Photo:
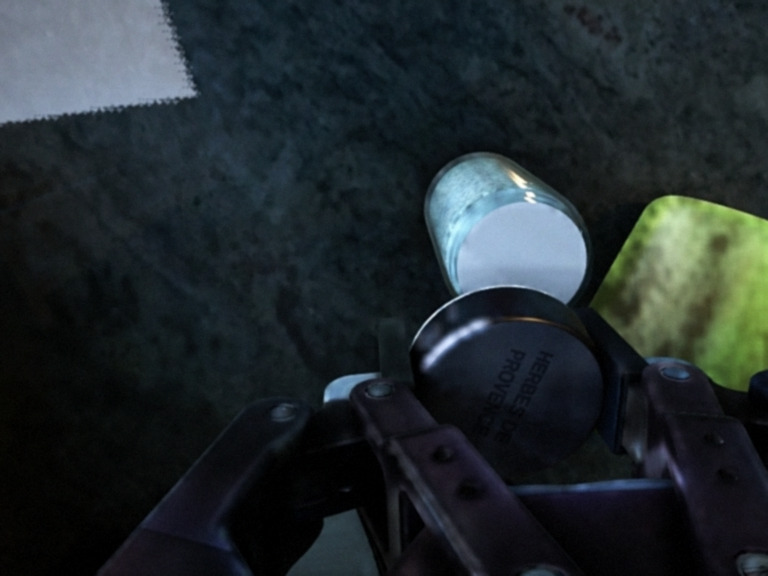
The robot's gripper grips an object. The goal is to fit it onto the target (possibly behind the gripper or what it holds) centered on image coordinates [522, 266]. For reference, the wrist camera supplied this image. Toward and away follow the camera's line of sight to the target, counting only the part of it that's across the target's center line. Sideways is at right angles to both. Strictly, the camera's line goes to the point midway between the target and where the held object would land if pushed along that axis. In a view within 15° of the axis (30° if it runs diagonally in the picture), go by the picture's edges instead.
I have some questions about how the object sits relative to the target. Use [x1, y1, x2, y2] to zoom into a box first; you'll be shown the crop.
[280, 70, 690, 480]
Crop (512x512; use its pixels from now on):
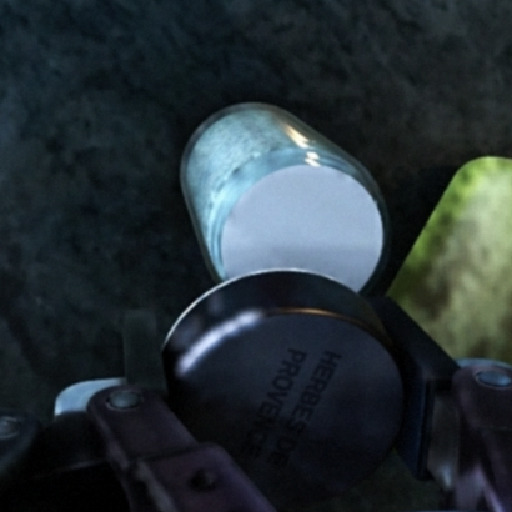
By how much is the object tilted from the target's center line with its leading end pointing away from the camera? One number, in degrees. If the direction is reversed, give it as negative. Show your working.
If it were straight, the object would be seen about 28° from end-on
It's seen about 34° from end-on
Its back end leans 34 - 28 = 6° away from the camera, so its leading end points toward the camera
So: -6
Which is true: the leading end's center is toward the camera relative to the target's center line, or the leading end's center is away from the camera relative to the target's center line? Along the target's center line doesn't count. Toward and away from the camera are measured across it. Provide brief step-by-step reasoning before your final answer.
Leading end at [271, 372], target at [302, 244]
Gap along the axis ≈ 31.3 mm
Pushed straight on, it lands at [246, 313]
Its miss has a component of 32.4 px away from the camera
Scale that way ≈ 4.08 px/mm
Offset = 32.4 / 4.08 = 7.9 mm
So: away
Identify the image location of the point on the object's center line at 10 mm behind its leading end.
[281, 402]
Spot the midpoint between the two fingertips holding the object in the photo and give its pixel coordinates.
[254, 342]
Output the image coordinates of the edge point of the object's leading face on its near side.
[216, 283]
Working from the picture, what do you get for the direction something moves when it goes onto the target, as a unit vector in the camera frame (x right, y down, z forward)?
[-0.02, -0.32, 0.95]
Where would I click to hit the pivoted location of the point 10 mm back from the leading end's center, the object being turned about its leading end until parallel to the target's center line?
[282, 396]
